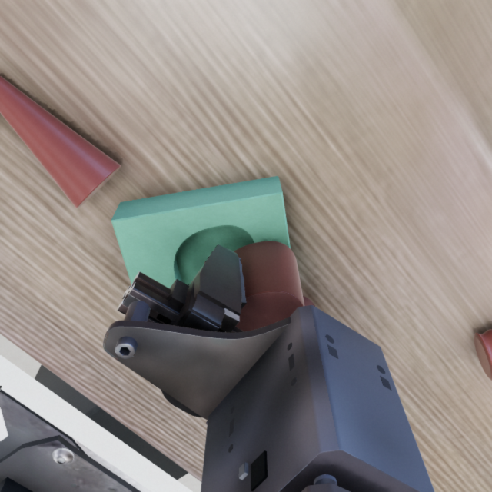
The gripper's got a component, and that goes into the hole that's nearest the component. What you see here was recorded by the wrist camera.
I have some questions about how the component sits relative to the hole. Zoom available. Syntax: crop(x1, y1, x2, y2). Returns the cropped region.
crop(130, 110, 390, 370)
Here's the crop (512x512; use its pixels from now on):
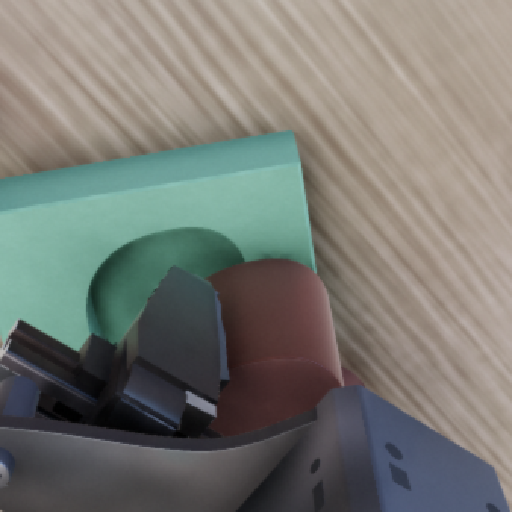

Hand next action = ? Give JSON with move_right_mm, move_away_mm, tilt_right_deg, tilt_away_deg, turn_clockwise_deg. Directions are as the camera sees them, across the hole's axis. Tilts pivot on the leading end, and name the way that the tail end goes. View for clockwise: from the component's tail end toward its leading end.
{"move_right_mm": -17.8, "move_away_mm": -5.6, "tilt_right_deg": 0, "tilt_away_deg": 1, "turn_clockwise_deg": 0}

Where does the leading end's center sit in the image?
x=252, y=335

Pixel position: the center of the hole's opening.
x=170, y=311

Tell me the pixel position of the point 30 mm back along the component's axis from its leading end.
x=259, y=416

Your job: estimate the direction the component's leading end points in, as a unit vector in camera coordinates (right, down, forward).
[-0.02, -0.45, 0.89]

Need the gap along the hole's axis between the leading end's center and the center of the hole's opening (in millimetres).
1.8 mm

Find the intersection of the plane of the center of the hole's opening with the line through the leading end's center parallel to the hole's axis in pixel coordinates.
x=251, y=331

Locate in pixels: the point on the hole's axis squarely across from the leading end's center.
x=169, y=315
